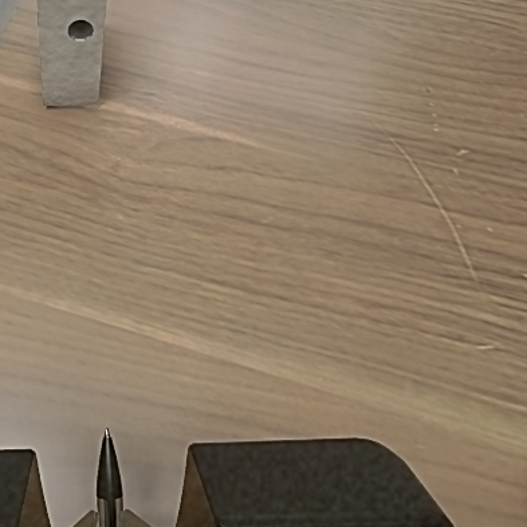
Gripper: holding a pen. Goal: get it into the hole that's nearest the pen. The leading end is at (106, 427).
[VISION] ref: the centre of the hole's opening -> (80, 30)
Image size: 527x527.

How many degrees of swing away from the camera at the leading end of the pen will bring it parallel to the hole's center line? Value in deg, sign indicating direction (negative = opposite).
16.2
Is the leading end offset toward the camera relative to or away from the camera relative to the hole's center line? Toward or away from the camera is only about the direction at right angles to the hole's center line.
away
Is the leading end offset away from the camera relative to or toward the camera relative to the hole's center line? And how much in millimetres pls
away, 2.6 mm
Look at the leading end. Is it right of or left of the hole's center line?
right
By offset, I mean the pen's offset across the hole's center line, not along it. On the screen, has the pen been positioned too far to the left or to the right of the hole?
It has been positioned too far to the right.
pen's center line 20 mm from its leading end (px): (109, 495)
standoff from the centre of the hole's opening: 161.1 mm
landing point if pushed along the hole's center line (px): (85, 35)
